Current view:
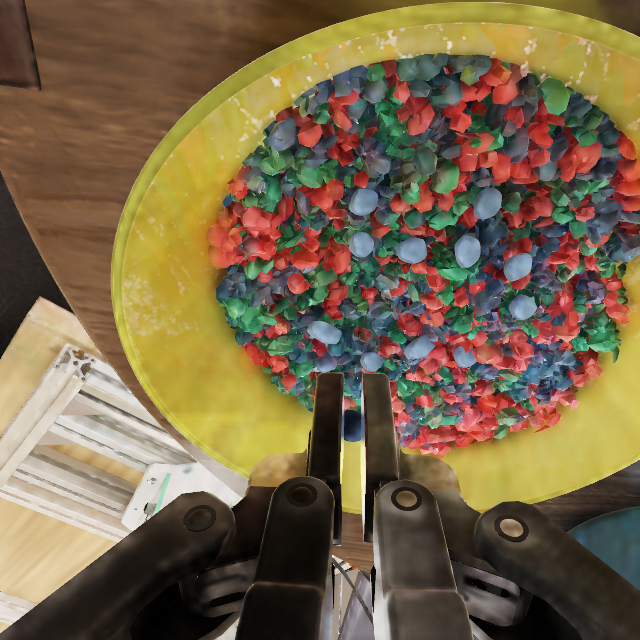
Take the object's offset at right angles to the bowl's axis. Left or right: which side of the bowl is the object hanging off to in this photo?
left

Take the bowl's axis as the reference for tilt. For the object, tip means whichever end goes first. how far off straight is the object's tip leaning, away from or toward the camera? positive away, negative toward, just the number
+12°

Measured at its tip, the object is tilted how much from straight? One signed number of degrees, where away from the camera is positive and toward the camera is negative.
+12°

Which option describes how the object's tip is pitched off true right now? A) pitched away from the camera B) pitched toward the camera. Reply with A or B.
A

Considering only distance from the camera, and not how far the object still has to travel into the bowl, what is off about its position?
It is too far from the camera

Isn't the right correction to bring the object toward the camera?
Yes
